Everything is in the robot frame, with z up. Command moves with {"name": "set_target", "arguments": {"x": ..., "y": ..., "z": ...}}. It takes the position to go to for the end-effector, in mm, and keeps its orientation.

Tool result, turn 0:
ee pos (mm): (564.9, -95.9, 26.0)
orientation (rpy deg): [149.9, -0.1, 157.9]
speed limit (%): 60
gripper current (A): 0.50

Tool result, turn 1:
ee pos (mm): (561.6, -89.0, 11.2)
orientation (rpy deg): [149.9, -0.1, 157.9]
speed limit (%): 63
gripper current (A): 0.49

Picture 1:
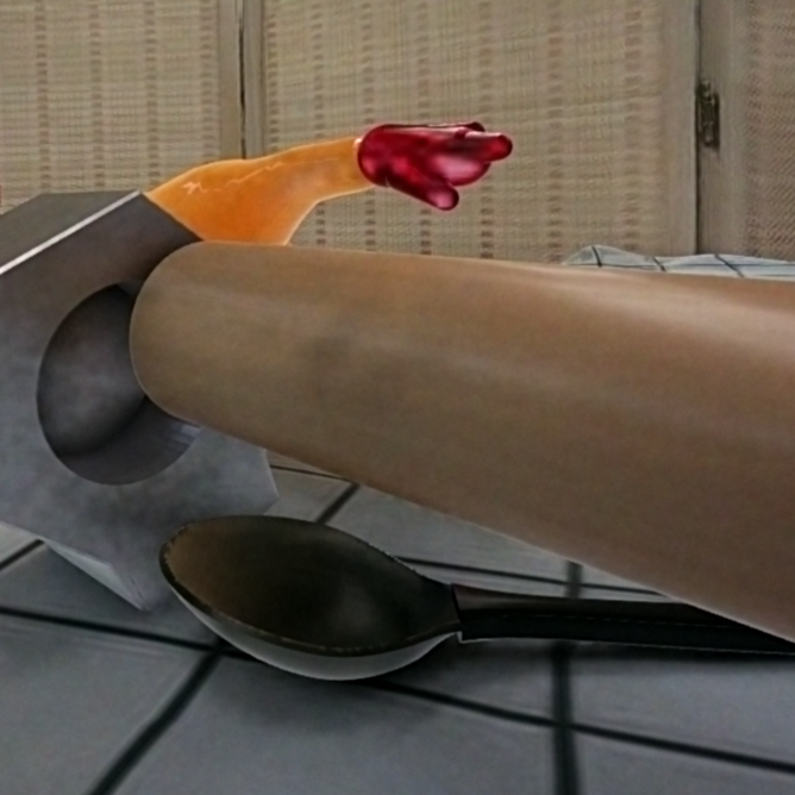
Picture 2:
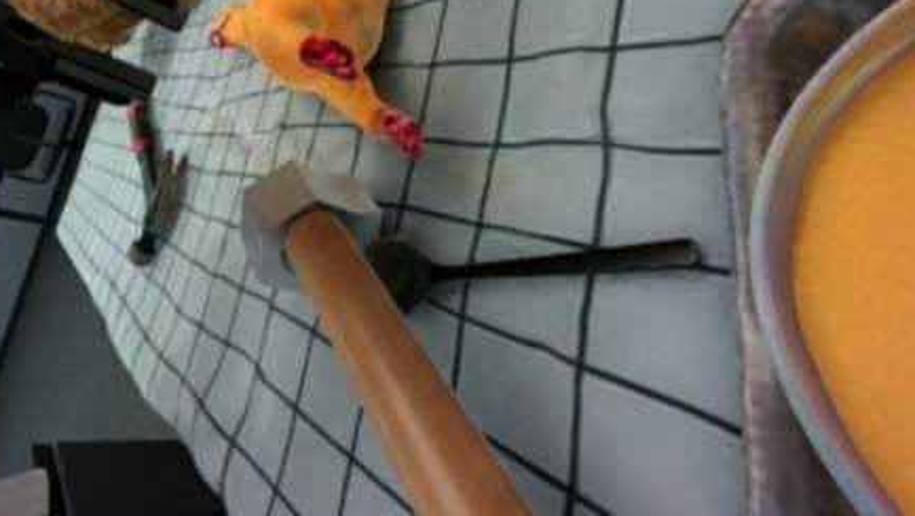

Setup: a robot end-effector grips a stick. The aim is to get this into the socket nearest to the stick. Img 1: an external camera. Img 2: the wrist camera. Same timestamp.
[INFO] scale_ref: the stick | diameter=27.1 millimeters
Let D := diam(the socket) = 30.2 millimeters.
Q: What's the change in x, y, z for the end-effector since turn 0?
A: (-3.3, 6.9, -14.8)
